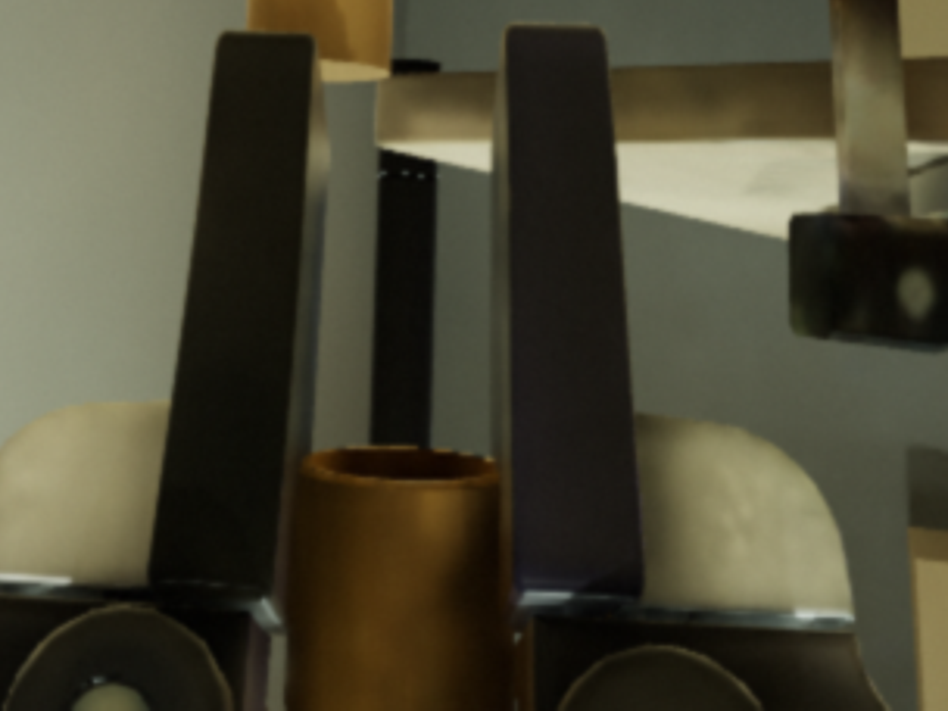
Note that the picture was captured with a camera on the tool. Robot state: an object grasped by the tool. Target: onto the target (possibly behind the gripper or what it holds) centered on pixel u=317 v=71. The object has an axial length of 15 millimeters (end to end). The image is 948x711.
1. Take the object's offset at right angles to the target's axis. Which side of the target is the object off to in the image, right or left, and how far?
Right, 8 mm
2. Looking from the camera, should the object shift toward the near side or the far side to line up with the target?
Far side
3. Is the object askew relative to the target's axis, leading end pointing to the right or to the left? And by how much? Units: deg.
left, 1 degree
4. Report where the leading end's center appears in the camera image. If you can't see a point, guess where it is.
[403, 463]
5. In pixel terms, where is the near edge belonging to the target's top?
[314, 59]
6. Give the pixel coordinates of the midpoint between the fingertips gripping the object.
[411, 94]
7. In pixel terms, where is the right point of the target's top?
[390, 74]
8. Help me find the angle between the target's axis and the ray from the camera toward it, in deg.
82 degrees
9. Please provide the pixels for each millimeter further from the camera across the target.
1.9
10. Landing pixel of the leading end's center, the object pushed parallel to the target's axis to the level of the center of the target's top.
[415, 65]
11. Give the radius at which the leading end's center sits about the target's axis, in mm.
9 mm
